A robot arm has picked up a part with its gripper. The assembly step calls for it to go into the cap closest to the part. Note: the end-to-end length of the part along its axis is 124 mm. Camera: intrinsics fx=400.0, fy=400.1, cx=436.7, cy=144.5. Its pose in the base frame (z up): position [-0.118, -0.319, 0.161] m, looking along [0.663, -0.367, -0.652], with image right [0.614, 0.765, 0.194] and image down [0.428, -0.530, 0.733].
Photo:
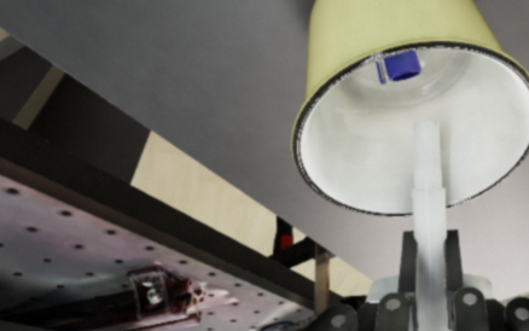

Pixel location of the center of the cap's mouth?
[405, 76]
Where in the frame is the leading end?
[425, 122]
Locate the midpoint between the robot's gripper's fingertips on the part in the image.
[431, 248]
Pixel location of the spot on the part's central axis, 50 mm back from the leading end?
[430, 232]
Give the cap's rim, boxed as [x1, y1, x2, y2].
[391, 71, 419, 80]
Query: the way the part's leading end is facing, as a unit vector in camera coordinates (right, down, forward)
[-0.04, -1.00, 0.02]
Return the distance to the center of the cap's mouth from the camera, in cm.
18.5 cm
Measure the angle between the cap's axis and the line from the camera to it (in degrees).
78 degrees
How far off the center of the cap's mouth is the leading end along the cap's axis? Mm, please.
23 mm
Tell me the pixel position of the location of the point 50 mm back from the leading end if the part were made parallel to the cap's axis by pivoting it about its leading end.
[453, 229]
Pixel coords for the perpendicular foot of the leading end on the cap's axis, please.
[418, 124]
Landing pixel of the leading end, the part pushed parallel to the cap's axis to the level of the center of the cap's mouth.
[412, 74]
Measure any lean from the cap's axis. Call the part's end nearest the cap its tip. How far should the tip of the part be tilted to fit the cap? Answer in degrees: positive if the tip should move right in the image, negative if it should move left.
-12°
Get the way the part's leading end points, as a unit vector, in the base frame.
[-0.44, 0.49, -0.75]
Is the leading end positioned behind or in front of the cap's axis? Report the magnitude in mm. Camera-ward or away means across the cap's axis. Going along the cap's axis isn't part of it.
Hard to tell from this view: probably between 3 mm in front and 8 mm behind. A closer look or another angle would help.
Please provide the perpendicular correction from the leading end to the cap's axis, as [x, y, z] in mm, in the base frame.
[-1.8, -2.6, 0.2]
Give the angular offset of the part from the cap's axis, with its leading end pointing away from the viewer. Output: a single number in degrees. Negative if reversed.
0
